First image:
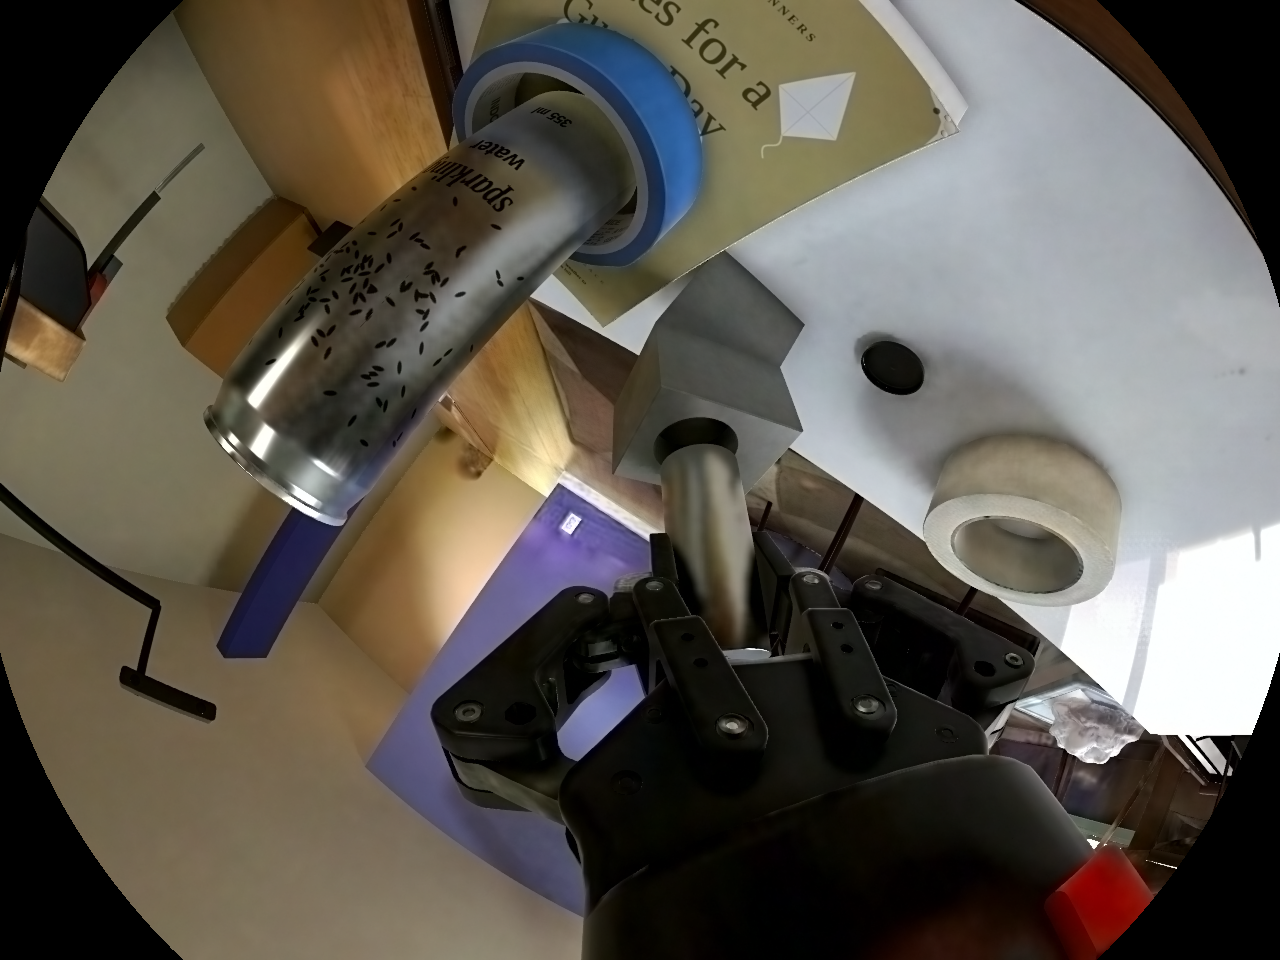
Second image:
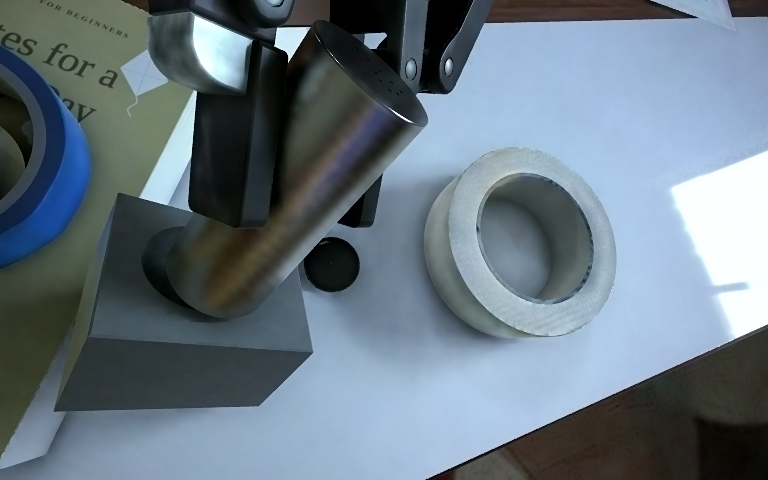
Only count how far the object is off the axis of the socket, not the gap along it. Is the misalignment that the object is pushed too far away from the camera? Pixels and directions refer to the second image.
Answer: No
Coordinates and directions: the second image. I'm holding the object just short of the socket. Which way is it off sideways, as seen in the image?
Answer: Right.
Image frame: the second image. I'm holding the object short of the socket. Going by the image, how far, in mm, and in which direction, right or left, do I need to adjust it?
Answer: 6 mm, left
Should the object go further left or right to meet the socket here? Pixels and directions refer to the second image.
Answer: left
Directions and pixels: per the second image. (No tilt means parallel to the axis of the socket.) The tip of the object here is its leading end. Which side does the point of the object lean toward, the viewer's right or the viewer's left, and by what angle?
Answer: The viewer's left, 3°
